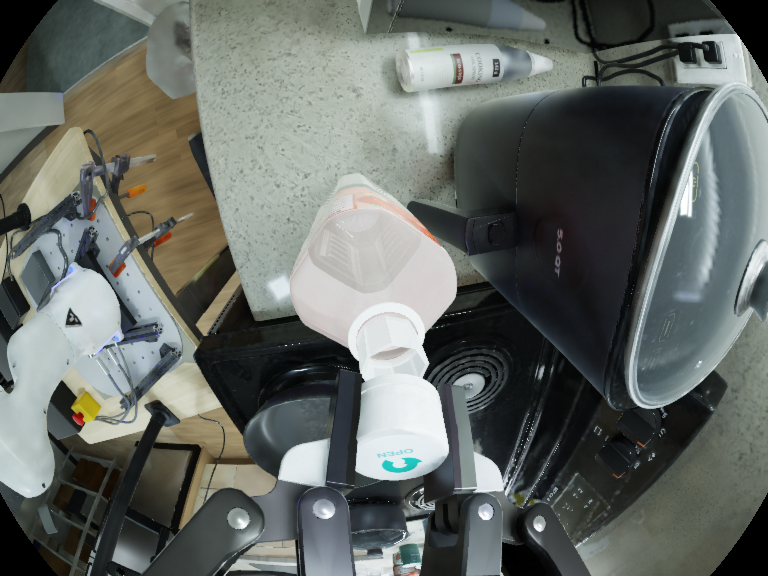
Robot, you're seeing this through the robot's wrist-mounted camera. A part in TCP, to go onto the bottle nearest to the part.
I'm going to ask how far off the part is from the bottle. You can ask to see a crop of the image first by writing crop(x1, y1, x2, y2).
crop(320, 340, 510, 530)
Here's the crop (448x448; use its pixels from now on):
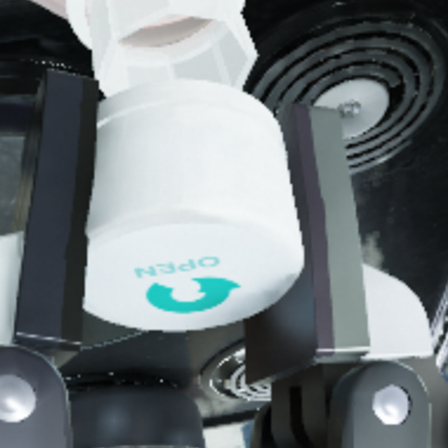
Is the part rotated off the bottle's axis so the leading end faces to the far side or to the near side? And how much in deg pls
0°
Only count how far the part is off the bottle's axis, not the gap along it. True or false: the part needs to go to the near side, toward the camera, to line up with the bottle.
True
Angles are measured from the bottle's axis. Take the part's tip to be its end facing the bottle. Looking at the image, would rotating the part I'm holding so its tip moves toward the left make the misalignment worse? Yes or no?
No
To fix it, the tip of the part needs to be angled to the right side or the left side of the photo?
It needs to be angled to the left side.
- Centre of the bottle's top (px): (177, 69)
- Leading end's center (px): (175, 155)
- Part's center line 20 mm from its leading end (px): (187, 272)
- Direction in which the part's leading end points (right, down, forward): [-0.05, -0.45, 0.89]
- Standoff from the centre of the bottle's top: 13.4 mm
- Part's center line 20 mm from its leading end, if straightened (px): (199, 270)
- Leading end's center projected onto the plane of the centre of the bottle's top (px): (162, 93)
